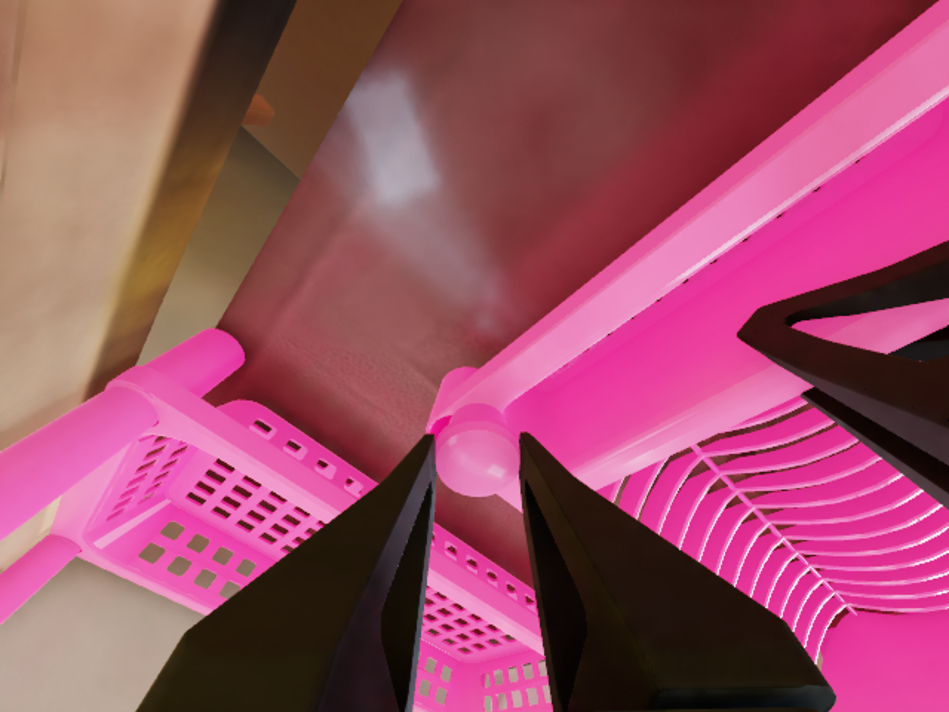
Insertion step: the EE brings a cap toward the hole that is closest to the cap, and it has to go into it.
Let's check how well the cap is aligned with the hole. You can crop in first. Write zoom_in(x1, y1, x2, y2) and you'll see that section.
zoom_in(410, 290, 620, 500)
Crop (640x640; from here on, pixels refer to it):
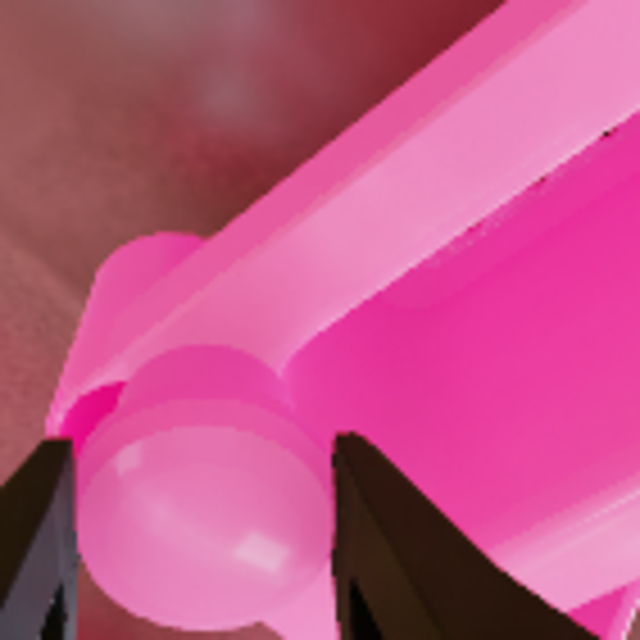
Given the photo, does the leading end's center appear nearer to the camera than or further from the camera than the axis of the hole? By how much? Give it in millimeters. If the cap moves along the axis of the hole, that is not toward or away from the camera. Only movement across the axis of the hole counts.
Nearer, 12.2 mm
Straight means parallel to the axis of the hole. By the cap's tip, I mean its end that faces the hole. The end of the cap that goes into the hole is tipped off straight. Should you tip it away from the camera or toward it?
toward
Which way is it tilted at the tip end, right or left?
left
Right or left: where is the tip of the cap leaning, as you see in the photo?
left
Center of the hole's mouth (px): [147, 449]
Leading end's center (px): [204, 421]
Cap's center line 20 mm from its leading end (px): [204, 532]
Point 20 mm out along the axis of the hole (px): [119, 571]
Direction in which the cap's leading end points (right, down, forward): [0.01, -0.39, 0.92]
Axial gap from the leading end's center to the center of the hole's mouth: 5.6 mm
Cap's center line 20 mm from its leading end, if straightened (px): [182, 552]
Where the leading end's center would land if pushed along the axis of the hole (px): [210, 391]
